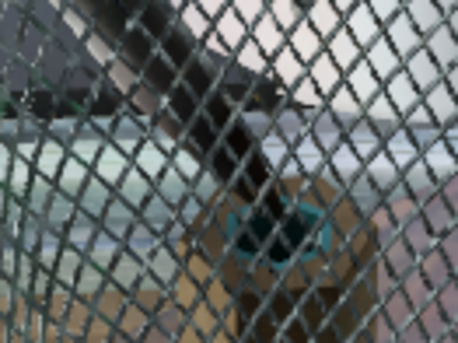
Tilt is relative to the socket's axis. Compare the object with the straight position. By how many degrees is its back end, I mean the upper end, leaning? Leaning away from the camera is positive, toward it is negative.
-3°
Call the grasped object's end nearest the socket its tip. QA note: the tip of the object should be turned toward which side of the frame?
Left
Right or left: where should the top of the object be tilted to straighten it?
right
